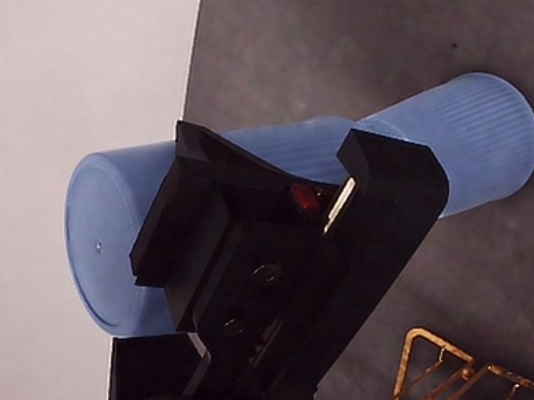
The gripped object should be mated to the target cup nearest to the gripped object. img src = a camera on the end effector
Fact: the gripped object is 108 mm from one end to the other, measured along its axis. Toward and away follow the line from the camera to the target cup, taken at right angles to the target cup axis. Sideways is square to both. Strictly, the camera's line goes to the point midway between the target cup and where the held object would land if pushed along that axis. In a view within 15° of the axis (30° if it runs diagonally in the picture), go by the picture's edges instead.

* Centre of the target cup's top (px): x=374, y=176
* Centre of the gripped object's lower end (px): x=329, y=213
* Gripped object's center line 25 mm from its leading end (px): x=288, y=220
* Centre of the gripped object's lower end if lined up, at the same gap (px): x=319, y=195
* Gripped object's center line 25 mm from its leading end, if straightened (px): x=286, y=228

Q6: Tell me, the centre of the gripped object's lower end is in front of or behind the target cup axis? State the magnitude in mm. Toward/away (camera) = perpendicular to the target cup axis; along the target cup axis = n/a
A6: 2.3 mm in front

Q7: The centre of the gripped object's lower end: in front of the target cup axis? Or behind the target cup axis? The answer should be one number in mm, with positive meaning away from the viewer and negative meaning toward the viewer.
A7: -2.3

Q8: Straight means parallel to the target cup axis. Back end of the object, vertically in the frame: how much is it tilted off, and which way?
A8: 7°, up

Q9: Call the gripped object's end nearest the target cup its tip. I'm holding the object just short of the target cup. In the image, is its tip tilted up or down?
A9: Down

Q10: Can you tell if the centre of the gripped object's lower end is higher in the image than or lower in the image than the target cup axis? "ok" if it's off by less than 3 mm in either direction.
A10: Lower

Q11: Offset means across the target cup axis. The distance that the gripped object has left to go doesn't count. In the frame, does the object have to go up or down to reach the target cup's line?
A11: It has to go up in the frame.

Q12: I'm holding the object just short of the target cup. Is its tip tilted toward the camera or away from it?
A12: Away from the camera.

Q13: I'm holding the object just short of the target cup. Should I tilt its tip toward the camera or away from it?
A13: Toward the camera.
